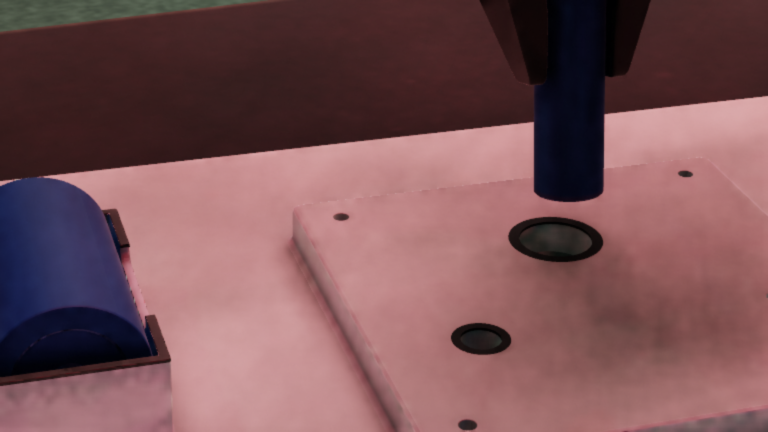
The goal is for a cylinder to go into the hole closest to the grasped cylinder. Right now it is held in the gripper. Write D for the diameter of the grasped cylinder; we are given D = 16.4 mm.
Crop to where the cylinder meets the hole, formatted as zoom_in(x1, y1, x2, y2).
zoom_in(320, 0, 710, 390)
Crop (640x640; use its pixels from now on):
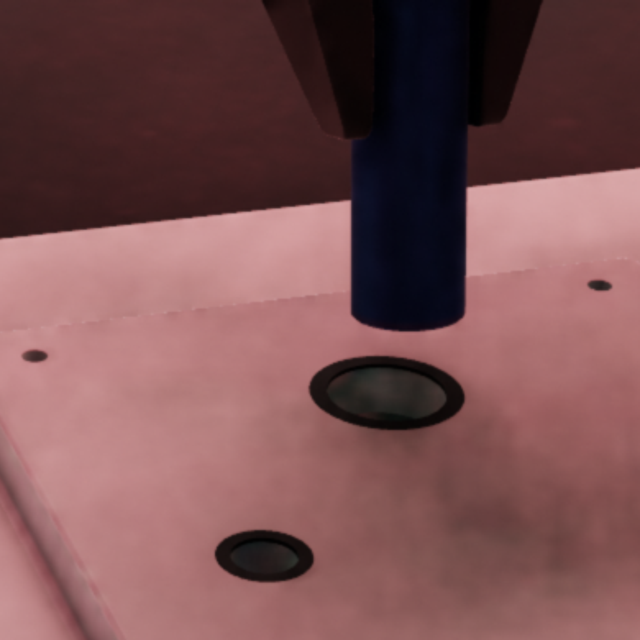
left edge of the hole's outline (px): x=326, y=387
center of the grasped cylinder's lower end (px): x=407, y=315
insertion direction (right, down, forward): [-0.02, 0.89, 0.46]
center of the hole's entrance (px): x=386, y=391
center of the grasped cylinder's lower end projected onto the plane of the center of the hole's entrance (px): x=403, y=367
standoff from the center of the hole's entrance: 8.5 mm
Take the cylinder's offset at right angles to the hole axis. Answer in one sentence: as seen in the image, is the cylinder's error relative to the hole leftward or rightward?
Its error is rightward.
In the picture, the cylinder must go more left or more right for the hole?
More left
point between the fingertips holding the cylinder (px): x=418, y=129
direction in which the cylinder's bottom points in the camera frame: [0.03, 0.95, 0.31]
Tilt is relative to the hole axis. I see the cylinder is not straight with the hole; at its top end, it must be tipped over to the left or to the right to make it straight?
It must be tipped to the right.
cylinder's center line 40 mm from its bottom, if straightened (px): x=427, y=55
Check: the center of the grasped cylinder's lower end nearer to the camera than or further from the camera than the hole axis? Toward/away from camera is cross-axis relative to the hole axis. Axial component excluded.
further
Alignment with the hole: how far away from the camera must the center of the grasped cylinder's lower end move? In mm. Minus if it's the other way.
-8.0
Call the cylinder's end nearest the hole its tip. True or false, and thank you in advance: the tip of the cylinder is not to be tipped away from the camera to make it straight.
False
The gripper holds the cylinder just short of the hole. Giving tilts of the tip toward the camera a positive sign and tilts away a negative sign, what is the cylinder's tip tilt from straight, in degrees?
+9°
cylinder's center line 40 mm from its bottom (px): x=409, y=42
